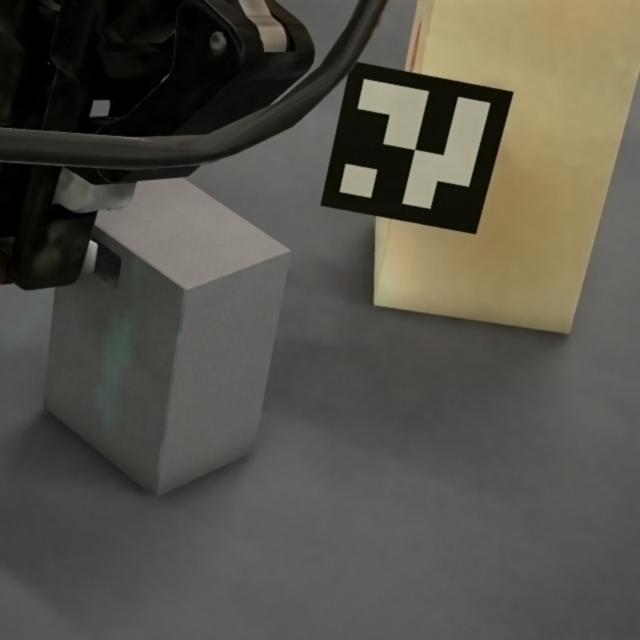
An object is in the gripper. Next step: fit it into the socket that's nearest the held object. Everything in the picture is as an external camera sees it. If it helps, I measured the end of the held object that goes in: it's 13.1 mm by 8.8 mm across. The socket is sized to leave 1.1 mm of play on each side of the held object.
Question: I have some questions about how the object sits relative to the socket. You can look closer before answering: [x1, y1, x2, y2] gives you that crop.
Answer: [0, 130, 180, 310]
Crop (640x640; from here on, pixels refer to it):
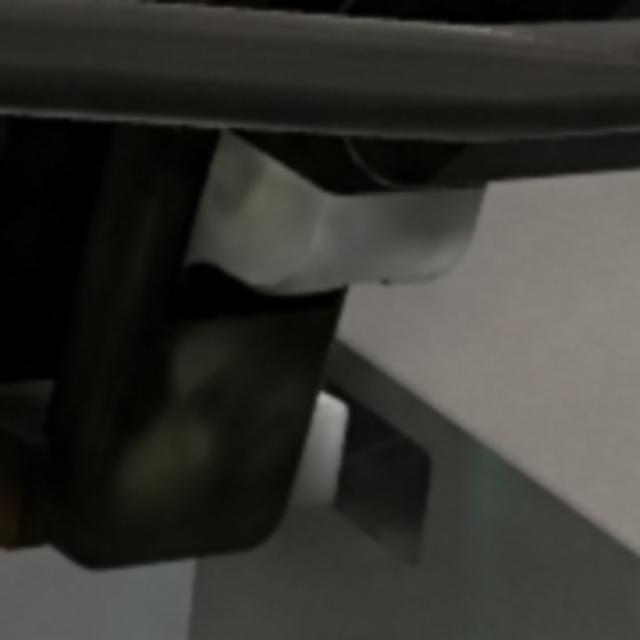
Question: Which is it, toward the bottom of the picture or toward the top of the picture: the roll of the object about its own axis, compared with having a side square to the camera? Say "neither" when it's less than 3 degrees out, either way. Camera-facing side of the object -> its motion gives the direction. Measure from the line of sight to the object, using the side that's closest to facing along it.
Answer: down
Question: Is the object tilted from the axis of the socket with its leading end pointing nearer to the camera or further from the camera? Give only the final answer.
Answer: further
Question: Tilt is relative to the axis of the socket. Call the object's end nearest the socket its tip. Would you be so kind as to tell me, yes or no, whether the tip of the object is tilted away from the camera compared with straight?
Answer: Yes
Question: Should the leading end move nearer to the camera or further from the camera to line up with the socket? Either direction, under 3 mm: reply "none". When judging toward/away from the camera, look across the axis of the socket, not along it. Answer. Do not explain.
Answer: none
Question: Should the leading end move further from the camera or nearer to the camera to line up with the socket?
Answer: nearer
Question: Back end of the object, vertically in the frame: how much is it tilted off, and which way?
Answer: 9°, up
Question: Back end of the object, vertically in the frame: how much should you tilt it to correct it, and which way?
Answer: 9°, down
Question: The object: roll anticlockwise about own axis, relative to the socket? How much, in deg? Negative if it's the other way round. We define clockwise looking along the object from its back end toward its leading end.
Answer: +10
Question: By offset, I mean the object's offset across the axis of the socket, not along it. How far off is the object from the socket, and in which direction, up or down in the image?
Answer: 4.7 mm up
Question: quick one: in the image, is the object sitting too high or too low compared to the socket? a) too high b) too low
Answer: a
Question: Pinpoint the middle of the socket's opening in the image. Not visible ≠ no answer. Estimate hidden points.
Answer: (363, 468)
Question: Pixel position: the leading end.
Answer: (286, 431)
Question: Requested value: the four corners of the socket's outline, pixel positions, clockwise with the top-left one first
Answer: (308, 364), (433, 455), (418, 572), (295, 481)
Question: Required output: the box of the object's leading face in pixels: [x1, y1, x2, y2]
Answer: [225, 353, 348, 510]
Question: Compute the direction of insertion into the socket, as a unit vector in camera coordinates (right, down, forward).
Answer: [0.69, -0.29, 0.66]
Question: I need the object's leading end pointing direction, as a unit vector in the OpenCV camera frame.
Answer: [0.66, -0.12, 0.74]
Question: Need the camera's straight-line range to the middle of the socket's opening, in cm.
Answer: 51.9 cm
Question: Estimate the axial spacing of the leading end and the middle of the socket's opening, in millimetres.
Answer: 4.7
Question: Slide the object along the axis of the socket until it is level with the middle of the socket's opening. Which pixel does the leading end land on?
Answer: (332, 415)
